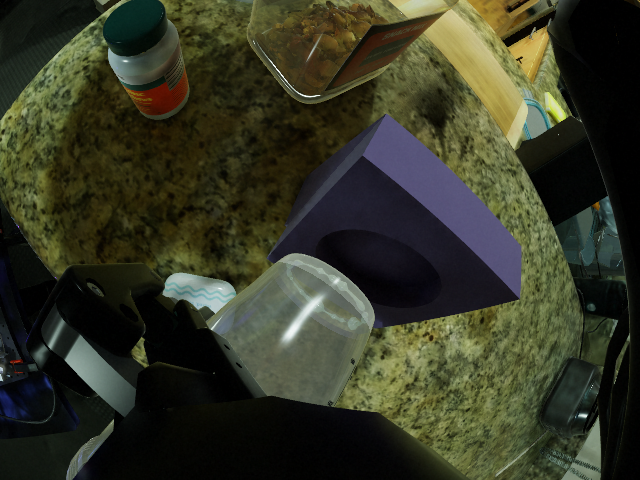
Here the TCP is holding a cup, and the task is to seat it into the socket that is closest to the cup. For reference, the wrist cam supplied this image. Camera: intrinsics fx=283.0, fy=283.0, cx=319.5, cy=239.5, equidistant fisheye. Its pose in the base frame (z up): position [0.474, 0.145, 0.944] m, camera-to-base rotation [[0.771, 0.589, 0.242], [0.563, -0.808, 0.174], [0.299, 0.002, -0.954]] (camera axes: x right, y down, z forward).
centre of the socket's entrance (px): (375, 274)
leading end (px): (329, 289)
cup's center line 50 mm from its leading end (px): (278, 354)
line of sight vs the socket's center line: 61°
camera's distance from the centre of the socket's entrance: 15.7 cm
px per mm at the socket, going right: 1.8
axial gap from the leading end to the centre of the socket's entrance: 9.6 mm
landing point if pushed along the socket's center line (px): (335, 276)

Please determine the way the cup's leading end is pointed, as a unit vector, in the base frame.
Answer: [0.16, 0.95, -0.27]

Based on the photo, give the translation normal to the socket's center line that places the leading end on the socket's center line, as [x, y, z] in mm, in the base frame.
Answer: [8.4, 10.9, 27.9]

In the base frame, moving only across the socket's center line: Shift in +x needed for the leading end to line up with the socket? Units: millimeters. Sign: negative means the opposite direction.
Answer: 8.4

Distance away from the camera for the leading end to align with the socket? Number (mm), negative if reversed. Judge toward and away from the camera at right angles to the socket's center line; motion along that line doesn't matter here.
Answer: -22.8

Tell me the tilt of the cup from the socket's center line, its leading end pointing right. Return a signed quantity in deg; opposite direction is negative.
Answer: 11

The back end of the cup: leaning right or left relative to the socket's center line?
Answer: left

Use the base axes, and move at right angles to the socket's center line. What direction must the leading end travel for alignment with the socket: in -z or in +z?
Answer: +z
